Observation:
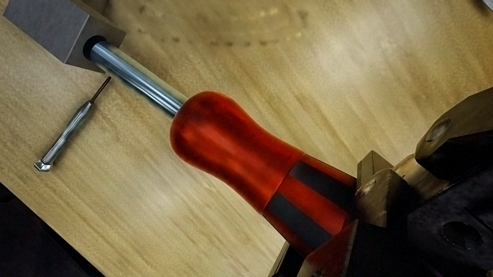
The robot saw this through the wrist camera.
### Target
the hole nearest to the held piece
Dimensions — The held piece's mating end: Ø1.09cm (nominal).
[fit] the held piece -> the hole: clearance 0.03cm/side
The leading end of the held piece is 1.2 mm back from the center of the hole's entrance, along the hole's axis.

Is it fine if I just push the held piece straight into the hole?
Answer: No. Move the held piece 2.2 mm closer to the camera. Then slide it straight in.
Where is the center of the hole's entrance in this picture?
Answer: (95, 48)
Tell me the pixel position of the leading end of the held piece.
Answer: (101, 52)
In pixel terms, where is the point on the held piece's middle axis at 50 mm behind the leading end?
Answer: (191, 117)
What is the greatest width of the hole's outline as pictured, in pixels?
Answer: 28 px
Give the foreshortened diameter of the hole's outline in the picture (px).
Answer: 22 px
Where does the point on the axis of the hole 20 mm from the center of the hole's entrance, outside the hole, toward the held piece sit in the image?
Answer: (130, 73)
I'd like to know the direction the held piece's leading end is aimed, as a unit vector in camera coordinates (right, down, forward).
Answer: [-0.80, -0.56, 0.23]
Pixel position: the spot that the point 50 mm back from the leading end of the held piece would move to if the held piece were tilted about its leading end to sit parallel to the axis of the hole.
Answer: (190, 119)
